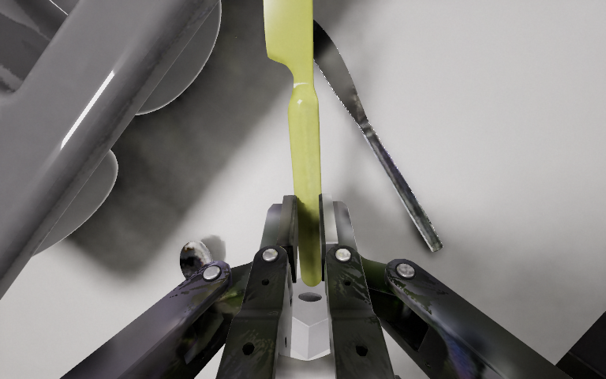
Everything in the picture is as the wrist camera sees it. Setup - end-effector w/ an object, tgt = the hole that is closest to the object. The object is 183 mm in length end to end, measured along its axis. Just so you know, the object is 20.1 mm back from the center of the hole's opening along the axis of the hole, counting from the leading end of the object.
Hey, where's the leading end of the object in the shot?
(312, 282)
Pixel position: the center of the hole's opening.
(310, 296)
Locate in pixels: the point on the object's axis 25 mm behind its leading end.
(310, 248)
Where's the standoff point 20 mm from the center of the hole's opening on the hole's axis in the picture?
(311, 272)
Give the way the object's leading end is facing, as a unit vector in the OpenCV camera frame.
[0.05, 0.92, 0.39]
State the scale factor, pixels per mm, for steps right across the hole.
1.5
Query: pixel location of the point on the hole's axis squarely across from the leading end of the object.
(311, 272)
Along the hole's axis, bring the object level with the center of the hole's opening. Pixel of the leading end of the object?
(310, 308)
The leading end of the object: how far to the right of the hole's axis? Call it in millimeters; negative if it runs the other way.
1
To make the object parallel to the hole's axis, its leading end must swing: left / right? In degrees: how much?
4° left
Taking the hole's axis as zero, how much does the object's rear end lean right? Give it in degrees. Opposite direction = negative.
-4
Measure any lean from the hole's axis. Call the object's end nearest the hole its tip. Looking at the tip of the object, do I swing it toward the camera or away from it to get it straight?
Toward
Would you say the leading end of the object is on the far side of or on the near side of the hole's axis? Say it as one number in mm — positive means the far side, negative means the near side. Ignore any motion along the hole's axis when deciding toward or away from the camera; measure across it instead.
-9
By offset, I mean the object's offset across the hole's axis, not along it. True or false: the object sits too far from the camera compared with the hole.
False
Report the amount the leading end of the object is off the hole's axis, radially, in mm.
9
